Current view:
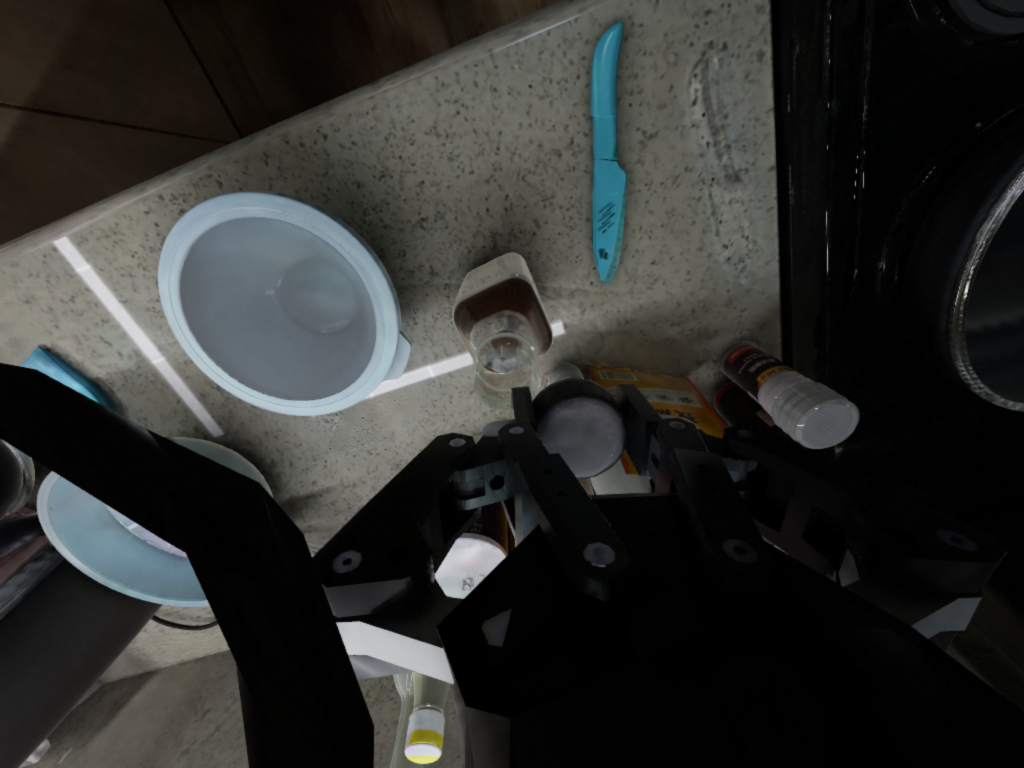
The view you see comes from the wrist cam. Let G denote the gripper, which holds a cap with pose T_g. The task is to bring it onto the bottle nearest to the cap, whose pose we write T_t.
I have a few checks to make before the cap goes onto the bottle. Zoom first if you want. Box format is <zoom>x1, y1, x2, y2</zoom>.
<zoom>430, 280, 710, 560</zoom>
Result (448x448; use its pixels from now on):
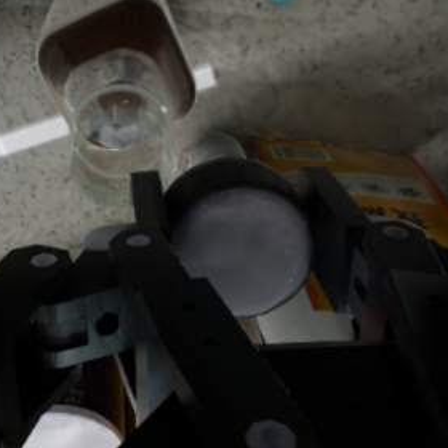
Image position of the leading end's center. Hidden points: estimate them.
[227, 224]
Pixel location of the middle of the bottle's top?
[121, 167]
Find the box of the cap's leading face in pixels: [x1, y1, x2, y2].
[154, 156, 300, 287]
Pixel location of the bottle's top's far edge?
[130, 211]
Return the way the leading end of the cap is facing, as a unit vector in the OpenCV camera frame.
[-0.03, -0.35, 0.94]
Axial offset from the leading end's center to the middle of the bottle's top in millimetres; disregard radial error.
43.0 mm
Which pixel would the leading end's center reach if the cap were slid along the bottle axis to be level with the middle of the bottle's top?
[206, 155]
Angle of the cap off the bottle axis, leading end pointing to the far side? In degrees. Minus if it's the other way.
5.8
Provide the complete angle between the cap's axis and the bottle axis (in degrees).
5.8°
